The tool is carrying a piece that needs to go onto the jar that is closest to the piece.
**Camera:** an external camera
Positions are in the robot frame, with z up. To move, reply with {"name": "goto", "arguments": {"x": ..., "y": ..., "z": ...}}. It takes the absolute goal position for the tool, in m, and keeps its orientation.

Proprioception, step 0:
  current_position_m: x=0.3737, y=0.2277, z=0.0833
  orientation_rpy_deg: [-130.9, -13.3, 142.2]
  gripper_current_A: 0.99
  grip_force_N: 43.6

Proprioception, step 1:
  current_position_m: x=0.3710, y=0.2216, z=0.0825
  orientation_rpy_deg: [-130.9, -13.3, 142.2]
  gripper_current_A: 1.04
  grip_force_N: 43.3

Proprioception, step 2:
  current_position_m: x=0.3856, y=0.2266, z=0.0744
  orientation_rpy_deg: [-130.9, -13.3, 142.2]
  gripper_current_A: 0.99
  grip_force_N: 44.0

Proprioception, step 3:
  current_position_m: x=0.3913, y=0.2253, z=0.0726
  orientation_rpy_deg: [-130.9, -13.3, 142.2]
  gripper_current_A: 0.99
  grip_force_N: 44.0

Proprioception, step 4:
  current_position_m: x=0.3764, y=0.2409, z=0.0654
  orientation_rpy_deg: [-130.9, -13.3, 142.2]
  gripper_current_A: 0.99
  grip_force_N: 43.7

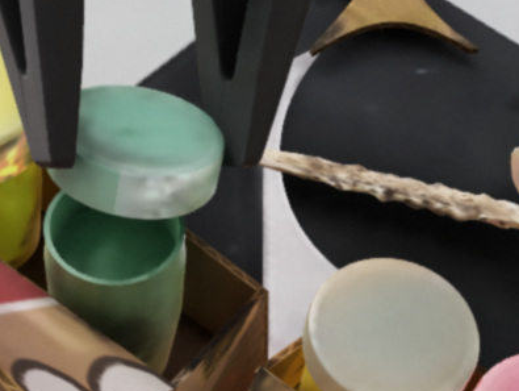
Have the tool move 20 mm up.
{"name": "goto", "arguments": {"x": 0.3764, "y": 0.2409, "z": 0.0854}}
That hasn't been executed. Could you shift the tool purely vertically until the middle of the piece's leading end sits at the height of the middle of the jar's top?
{"name": "goto", "arguments": {"x": 0.3764, "y": 0.2409, "z": 0.0579}}
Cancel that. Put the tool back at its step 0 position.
{"name": "goto", "arguments": {"x": 0.3737, "y": 0.2277, "z": 0.0833}}
